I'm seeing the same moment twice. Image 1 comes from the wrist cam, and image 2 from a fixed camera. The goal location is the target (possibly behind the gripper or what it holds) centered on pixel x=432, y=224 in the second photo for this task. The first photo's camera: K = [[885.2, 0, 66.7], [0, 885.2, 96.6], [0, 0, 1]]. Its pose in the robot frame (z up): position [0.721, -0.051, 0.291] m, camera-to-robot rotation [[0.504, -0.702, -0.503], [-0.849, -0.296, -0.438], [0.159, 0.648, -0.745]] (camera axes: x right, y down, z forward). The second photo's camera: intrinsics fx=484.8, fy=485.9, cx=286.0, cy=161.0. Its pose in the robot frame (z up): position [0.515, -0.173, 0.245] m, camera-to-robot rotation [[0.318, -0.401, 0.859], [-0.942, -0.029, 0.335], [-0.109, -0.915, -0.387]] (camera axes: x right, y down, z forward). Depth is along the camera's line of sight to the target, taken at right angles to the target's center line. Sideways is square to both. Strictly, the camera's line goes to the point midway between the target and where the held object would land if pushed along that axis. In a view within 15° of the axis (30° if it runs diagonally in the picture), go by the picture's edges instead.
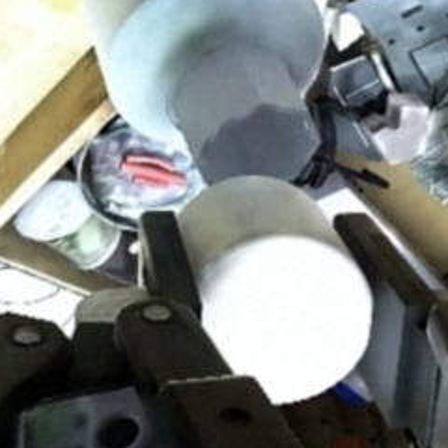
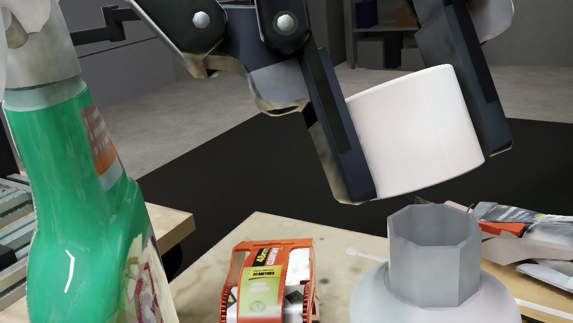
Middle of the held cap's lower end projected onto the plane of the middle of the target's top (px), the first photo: [220, 181]
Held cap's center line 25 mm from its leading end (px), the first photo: [277, 321]
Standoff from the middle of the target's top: 19.0 mm
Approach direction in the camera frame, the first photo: [-0.16, -0.65, 0.75]
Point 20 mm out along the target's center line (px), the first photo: [291, 226]
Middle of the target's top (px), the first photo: [257, 152]
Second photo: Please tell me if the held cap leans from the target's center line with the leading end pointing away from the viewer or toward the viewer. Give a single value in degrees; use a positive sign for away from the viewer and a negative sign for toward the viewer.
-18
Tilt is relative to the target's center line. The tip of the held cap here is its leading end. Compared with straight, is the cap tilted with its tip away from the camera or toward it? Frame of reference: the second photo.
It's tilted with its tip toward the camera.
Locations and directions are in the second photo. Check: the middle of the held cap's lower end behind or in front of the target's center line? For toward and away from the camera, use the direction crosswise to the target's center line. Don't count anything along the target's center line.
In front
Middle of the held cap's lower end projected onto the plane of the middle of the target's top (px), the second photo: [421, 242]
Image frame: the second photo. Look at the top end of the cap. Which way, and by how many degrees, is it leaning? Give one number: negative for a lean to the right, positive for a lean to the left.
+18°
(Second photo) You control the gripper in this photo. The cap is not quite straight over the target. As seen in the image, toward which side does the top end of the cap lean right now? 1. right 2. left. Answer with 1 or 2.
2
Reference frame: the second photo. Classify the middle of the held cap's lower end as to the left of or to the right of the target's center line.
Left
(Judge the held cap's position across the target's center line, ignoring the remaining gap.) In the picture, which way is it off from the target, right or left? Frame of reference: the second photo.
left
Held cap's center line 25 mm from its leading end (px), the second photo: [389, 88]
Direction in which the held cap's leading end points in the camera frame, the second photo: [0.33, 0.95, 0.00]
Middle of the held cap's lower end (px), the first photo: [248, 252]
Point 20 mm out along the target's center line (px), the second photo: [432, 161]
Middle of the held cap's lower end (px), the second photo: [421, 180]
